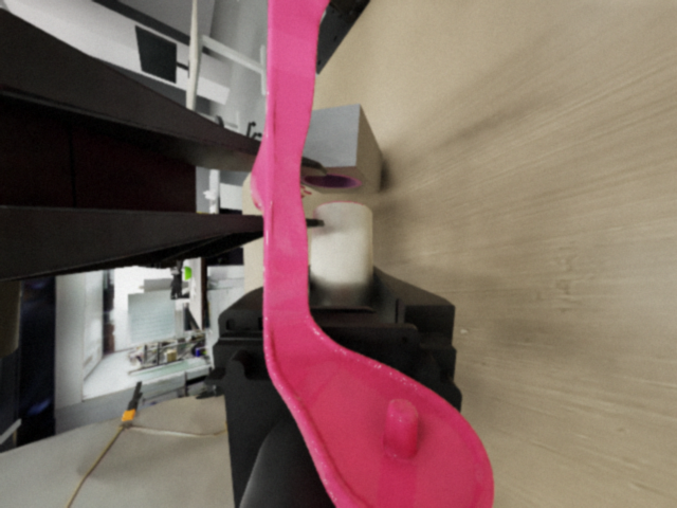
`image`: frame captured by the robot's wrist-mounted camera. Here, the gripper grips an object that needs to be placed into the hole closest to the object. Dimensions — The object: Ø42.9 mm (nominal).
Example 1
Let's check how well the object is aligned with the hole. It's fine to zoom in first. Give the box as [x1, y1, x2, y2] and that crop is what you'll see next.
[190, 80, 460, 350]
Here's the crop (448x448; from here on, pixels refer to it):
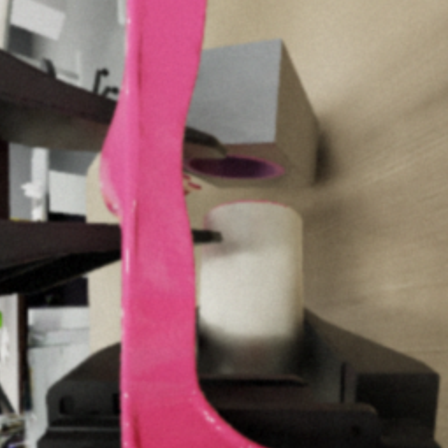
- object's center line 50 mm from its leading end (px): (250, 333)
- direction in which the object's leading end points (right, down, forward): [0.02, -0.98, 0.20]
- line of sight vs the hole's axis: 77°
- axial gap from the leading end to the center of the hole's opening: 28.4 mm
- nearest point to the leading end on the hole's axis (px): (228, 223)

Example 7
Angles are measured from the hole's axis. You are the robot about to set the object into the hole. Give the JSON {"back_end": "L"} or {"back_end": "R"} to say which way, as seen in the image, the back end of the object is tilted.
{"back_end": "R"}

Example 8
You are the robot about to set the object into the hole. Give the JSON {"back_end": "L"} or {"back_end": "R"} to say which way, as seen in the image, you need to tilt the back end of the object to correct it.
{"back_end": "L"}

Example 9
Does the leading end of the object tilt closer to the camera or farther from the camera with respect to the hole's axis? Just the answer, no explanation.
farther

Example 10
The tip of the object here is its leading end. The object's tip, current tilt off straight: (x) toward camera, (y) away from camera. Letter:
y

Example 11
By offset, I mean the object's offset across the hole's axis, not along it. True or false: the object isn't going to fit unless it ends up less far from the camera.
False

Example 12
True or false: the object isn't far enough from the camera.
True

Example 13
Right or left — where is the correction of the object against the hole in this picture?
Left
